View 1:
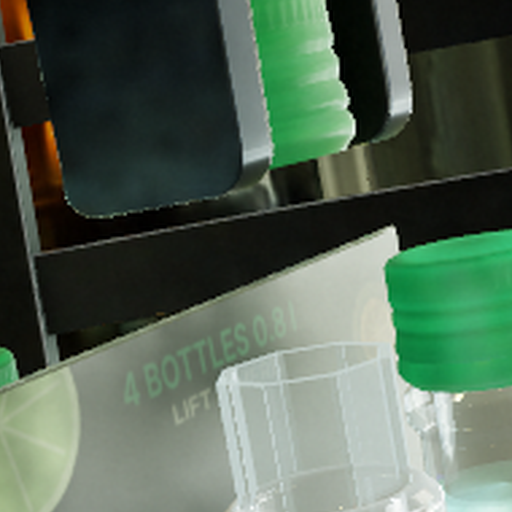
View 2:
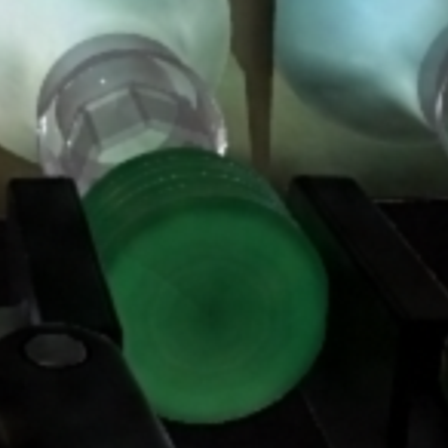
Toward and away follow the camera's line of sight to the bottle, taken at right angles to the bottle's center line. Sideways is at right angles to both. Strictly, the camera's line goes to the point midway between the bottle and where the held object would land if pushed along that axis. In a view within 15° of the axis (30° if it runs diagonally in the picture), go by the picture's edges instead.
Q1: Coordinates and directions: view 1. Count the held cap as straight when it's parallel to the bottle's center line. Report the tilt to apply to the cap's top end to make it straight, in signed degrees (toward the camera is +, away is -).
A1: +3°

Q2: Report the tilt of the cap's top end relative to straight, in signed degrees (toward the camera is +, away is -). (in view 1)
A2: -3°

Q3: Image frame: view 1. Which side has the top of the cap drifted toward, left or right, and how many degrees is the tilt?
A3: Left, 3°

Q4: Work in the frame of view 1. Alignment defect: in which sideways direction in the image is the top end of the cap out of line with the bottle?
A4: Left

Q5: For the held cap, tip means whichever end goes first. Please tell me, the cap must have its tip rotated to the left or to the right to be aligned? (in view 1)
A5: To the left.

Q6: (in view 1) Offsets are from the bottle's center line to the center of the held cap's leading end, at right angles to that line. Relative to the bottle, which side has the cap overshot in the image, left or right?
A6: Left

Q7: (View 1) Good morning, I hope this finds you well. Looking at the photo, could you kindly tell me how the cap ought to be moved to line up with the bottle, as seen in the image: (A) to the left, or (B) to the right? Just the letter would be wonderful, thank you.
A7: B

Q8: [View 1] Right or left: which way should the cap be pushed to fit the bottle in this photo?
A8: It should be pushed to the right.
